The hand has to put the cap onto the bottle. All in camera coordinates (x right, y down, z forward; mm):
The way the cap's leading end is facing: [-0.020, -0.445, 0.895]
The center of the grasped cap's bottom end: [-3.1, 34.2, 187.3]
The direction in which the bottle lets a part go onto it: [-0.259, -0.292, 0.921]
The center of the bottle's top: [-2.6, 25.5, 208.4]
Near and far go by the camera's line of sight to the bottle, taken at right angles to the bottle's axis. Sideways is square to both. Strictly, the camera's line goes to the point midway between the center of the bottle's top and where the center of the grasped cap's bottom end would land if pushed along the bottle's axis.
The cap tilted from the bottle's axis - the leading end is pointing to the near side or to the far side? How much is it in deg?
Near side, 2°
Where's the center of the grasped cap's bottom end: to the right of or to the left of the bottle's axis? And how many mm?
Left, 6.6 mm
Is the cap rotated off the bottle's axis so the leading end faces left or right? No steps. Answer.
Right
